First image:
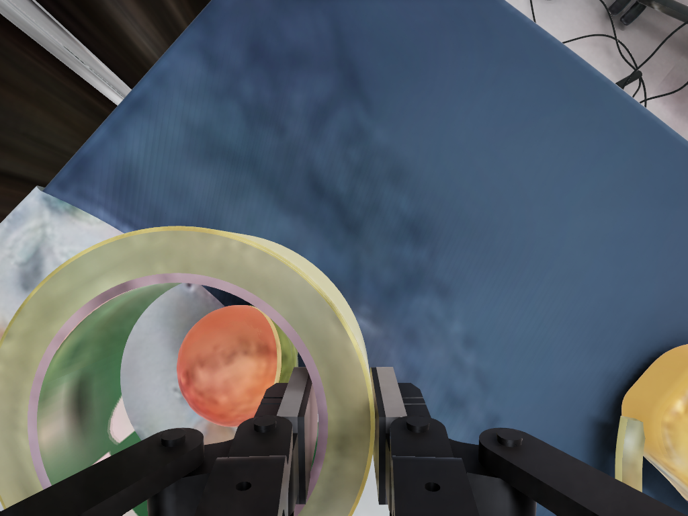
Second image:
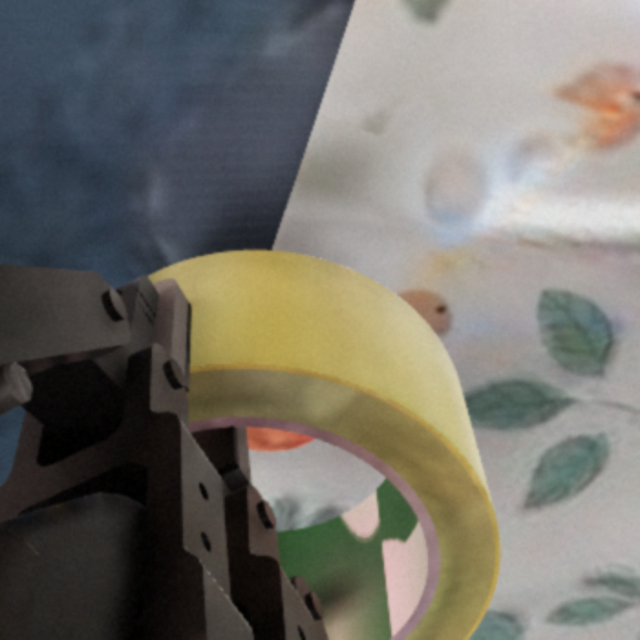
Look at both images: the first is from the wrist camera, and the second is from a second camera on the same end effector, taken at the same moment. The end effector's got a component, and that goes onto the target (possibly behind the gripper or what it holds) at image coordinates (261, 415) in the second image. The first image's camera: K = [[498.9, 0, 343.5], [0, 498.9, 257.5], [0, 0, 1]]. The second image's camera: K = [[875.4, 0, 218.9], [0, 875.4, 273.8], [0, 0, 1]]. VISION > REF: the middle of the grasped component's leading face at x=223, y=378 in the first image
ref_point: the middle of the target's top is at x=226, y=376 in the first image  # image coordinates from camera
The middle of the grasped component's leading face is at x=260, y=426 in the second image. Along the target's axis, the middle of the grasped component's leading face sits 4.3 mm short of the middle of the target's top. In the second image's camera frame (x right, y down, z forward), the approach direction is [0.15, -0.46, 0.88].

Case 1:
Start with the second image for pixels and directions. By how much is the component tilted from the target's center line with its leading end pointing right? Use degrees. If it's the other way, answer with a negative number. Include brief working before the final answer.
Leading end at x=260, y=426
20 mm back along its center line: x=256, y=478
If it were straight, that would be at x=251, y=476
The difference has a component of 5.8 px right
At about 4.16 px/mm, that's 5.8 / 4.16 = 1.4 mm
Its tail end leans asin(1.4 / 20) = 4° that way, so its leading end points left
So: -4
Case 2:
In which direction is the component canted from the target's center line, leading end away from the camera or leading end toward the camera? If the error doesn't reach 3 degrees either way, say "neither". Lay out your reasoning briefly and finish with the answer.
If it were straight, the component would be seen about 38° from end-on
It's seen about 38° from end-on
Its tail end leans 38 - 38 = 0°
So: neither
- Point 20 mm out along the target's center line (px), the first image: x=214, y=388
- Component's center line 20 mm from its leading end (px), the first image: x=207, y=394
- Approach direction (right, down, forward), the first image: [-0.03, 0.04, 1.00]
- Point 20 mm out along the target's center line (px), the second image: x=252, y=464
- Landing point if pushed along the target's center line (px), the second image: x=261, y=416
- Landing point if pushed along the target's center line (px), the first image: x=226, y=376
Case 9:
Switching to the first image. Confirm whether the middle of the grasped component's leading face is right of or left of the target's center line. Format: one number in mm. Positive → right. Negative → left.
-0.2
